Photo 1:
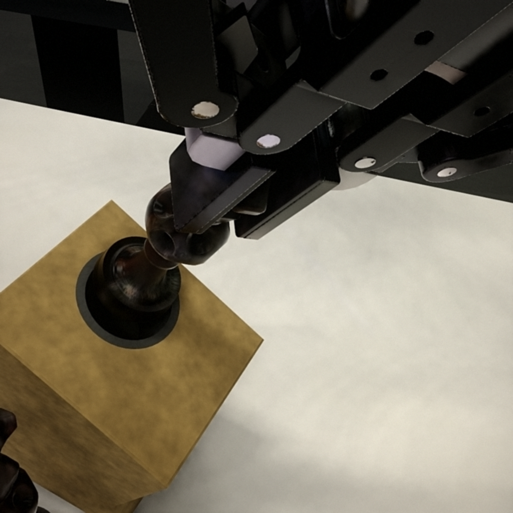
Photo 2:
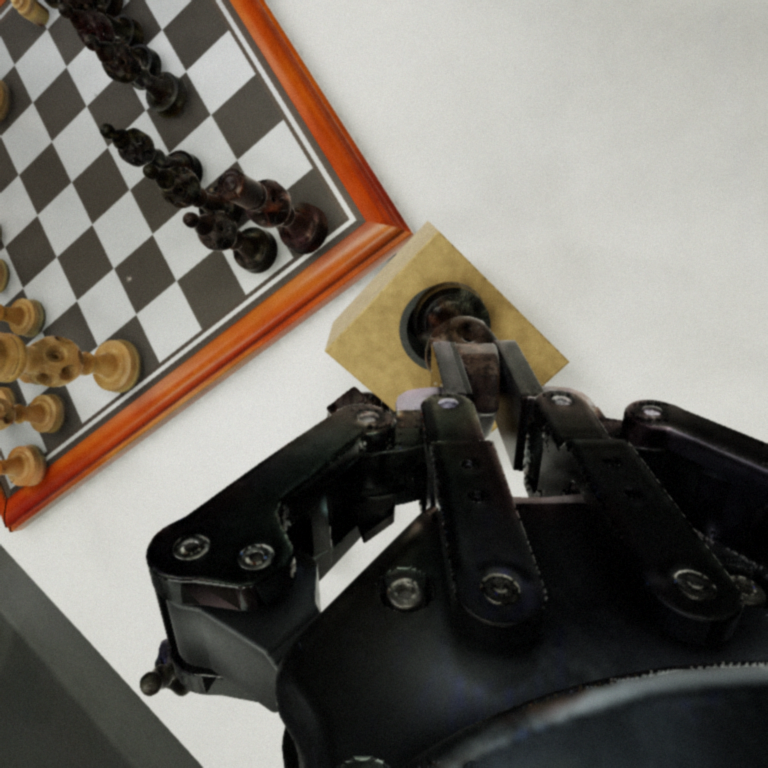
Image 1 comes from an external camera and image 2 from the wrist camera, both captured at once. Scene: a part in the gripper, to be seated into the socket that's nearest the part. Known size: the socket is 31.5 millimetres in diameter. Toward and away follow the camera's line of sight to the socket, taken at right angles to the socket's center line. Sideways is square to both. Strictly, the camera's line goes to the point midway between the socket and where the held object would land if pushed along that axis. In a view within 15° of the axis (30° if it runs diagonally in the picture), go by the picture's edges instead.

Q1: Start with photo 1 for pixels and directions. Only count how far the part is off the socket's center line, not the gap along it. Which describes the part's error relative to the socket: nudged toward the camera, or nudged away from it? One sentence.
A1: It's nudged away from the camera.
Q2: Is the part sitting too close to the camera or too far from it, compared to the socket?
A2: Too far
